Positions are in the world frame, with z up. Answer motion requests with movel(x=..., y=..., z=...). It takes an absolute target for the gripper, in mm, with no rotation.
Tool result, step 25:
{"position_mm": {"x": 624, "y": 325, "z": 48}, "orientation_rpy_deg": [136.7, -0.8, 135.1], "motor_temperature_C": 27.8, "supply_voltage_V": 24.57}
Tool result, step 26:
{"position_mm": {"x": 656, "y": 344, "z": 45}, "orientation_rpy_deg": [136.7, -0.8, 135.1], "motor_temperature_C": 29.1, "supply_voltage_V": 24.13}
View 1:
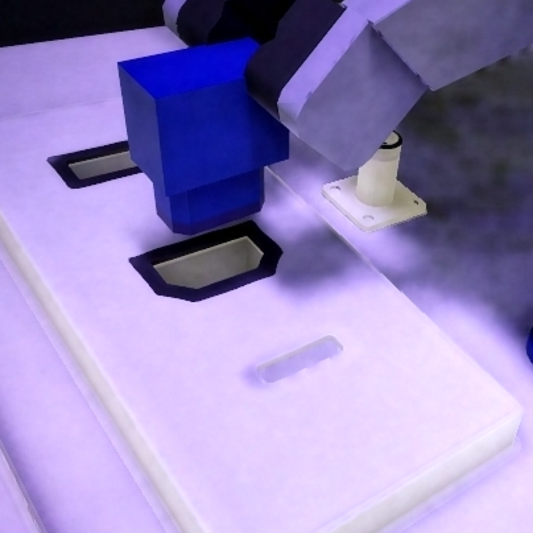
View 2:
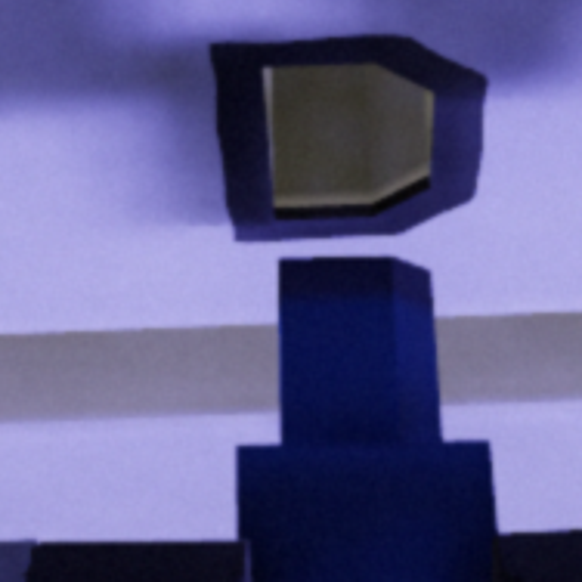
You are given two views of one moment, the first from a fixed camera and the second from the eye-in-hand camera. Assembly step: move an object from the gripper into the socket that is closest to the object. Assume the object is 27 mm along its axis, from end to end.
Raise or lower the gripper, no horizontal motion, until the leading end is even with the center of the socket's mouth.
movel(x=656, y=344, z=34)
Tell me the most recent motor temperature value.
29.1 C
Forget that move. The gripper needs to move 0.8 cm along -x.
movel(x=648, y=344, z=45)
